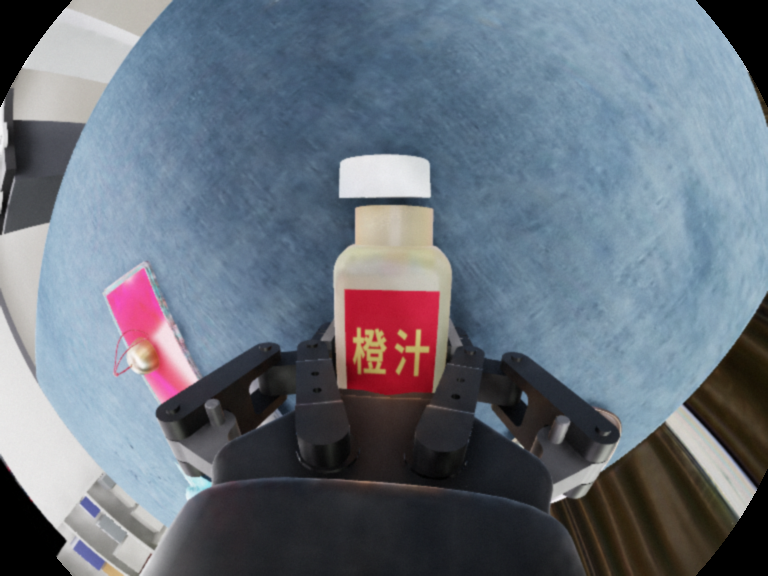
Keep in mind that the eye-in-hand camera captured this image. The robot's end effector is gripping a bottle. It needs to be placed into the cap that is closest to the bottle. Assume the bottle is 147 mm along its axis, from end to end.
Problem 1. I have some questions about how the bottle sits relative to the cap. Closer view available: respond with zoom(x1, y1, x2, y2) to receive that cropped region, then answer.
zoom(230, 150, 530, 450)
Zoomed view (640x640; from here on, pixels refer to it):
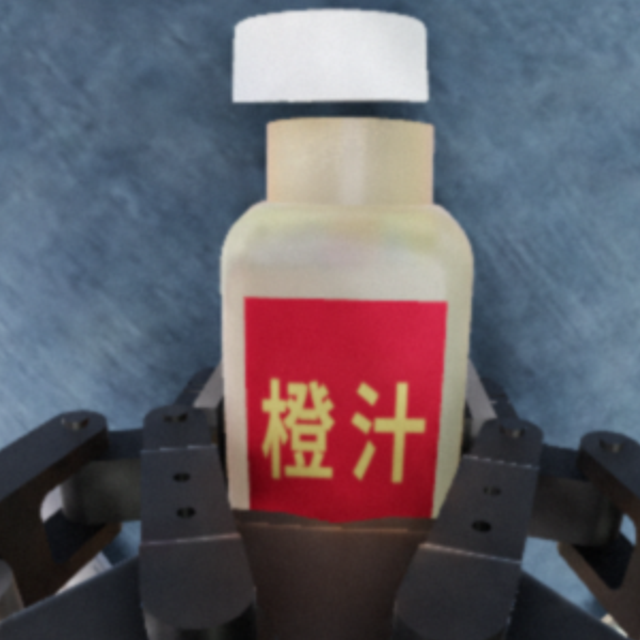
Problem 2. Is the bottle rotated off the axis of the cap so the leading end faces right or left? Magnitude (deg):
right, 1°
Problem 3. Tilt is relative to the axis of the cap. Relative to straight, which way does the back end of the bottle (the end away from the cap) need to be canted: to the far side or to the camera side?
Far side
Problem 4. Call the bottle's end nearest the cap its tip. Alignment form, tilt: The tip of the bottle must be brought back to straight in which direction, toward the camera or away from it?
The tip must be brought back 7° toward the camera.
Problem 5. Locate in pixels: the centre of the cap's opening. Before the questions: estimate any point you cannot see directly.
[330, 100]
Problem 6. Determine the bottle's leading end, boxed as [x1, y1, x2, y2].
[267, 117, 433, 131]
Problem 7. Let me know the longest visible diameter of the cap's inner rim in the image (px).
174 px
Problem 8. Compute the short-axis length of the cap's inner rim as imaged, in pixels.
3 px
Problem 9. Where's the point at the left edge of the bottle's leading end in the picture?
[267, 125]
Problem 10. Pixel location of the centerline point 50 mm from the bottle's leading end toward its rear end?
[346, 355]
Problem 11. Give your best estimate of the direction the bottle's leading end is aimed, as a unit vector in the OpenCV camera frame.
[0.01, -0.98, -0.18]
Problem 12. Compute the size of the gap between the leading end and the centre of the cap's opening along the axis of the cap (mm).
5 mm
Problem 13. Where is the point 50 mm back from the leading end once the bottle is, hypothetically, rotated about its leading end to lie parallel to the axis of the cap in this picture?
[350, 347]
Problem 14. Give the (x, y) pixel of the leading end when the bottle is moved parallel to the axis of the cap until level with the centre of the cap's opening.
[350, 100]
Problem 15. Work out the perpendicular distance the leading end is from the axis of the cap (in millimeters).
6 mm
